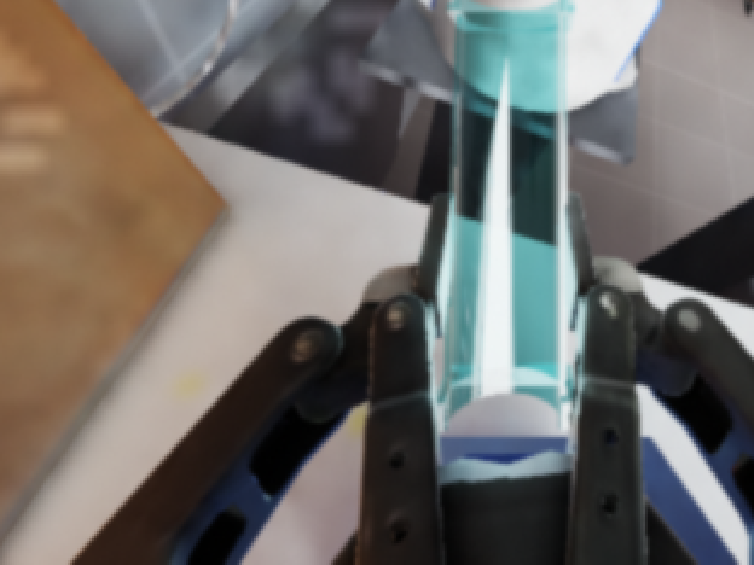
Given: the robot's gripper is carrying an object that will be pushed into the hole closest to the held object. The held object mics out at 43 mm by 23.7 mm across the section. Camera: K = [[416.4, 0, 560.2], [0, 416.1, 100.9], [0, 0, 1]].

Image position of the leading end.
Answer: [507, 406]
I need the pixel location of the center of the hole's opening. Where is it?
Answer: [540, 487]
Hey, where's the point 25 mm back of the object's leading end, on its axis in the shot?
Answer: [508, 324]
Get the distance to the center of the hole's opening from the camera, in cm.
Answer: 17.6 cm
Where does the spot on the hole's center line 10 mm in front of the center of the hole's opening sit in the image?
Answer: [547, 452]
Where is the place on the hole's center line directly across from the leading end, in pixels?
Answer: [552, 422]
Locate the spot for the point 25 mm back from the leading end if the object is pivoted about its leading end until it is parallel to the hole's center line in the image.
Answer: [523, 326]
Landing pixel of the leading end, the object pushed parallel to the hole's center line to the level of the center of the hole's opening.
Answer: [494, 469]
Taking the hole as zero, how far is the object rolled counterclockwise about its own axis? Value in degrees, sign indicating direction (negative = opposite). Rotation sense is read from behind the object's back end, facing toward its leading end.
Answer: -16
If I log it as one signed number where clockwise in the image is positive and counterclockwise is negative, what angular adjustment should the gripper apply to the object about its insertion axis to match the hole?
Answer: -16°
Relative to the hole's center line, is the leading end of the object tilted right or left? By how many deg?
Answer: 11° right
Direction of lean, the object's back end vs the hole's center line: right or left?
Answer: Left
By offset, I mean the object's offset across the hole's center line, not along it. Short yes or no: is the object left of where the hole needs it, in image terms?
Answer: Yes
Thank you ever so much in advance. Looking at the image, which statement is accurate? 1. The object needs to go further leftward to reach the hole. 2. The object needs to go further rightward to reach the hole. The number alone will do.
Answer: 2
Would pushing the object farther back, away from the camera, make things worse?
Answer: Yes
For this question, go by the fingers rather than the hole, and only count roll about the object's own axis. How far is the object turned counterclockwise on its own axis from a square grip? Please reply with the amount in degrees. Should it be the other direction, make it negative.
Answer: -6
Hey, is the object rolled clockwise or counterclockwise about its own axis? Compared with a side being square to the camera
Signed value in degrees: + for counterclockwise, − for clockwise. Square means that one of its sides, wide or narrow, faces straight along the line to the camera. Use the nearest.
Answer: -5
